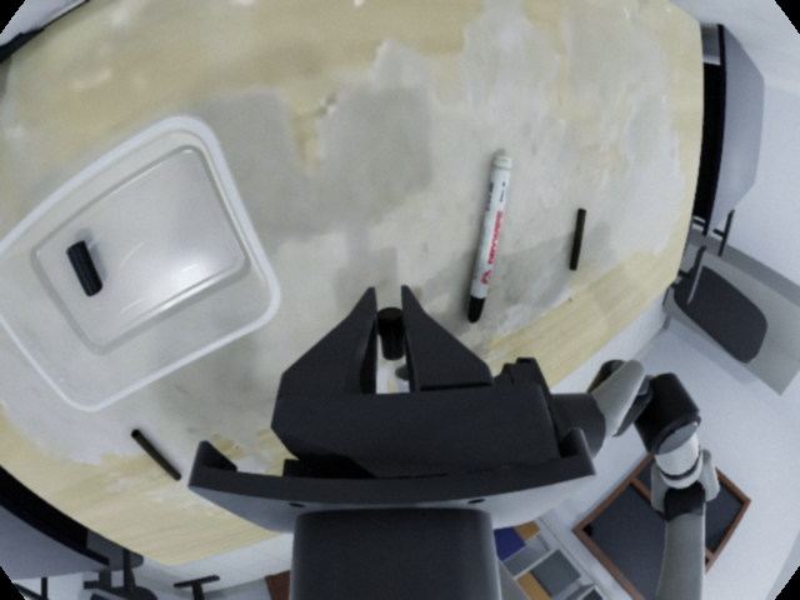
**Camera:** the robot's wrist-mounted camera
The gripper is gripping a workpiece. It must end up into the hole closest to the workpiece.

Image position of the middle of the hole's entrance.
[407, 372]
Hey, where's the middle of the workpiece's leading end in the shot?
[393, 354]
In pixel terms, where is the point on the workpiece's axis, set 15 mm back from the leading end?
[391, 329]
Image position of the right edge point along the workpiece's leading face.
[405, 353]
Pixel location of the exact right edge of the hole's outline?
[418, 371]
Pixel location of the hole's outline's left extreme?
[396, 373]
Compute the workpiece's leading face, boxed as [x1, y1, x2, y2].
[382, 347, 405, 361]
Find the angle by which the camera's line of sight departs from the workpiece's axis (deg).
53
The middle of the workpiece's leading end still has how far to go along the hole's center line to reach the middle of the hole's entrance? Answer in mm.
20 mm
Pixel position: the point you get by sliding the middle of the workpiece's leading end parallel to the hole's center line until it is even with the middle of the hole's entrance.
[396, 380]
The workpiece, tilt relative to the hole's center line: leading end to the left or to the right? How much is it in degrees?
0°
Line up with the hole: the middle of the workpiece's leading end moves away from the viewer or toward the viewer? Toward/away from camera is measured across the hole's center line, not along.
Away
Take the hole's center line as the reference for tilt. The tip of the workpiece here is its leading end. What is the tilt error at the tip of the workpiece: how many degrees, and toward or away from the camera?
5° toward the camera
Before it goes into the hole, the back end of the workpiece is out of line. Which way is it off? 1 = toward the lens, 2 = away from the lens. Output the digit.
2
